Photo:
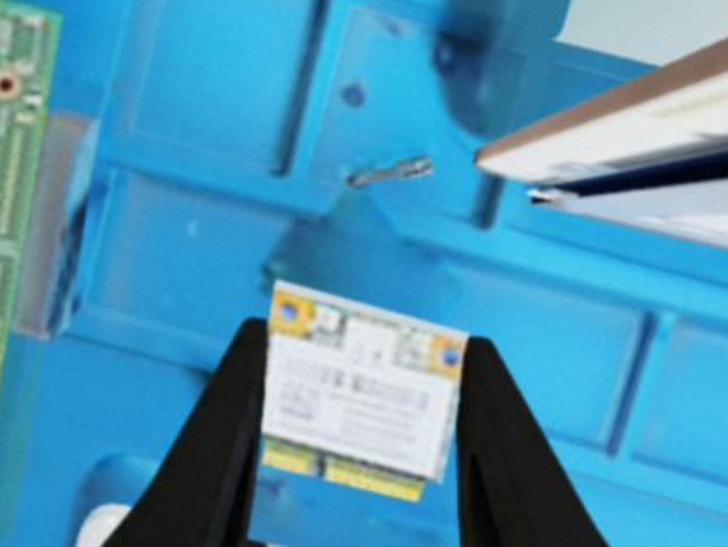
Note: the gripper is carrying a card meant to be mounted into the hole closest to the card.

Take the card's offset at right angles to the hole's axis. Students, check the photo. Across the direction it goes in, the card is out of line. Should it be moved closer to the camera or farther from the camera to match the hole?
Closer

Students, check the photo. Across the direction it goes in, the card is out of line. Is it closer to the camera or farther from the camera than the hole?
Farther

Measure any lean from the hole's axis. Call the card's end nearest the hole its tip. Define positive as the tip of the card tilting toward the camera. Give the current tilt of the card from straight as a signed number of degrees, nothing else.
4.0

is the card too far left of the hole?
yes

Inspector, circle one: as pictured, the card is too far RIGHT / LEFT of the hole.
Left

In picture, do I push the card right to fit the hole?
Yes
